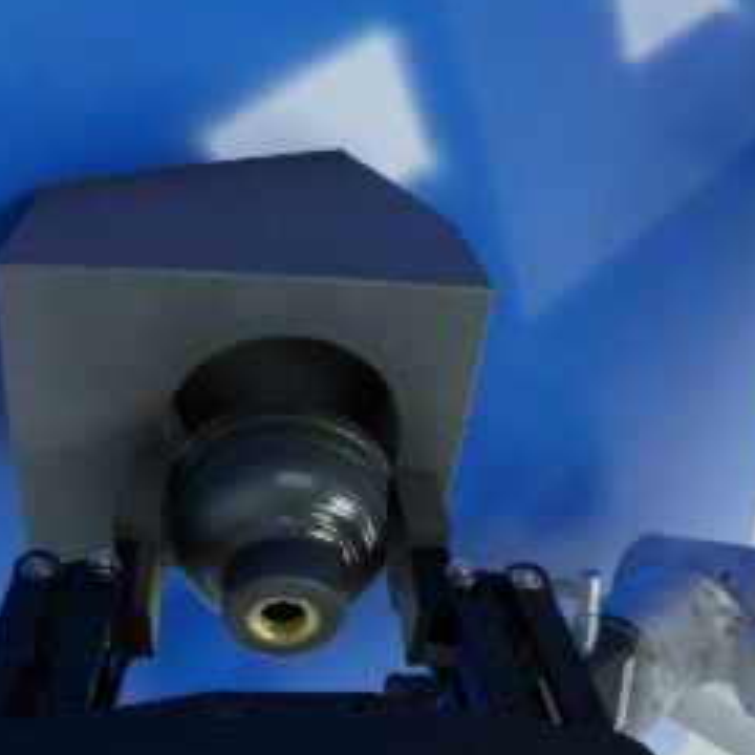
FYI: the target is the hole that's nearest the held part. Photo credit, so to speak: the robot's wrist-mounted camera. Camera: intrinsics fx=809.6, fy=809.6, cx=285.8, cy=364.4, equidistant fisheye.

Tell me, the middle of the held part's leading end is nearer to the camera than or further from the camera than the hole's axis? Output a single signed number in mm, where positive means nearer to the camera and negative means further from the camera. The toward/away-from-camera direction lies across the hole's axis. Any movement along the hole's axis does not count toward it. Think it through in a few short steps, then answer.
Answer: Leading end at (279, 494), hole at (283, 440)
Gap along the axis ≈ 7.2 mm
Pushed straight in, it lands at (278, 470)
Its miss has a component of 29.6 px further from the camera
Scale that way ≈ 4.22 px/mm
Offset = 29.6 / 4.22 = 7.0 mm
Answer: -7.0
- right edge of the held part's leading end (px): (391, 489)
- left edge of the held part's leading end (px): (168, 497)
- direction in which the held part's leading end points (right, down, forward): [-0.02, -0.51, 0.86]
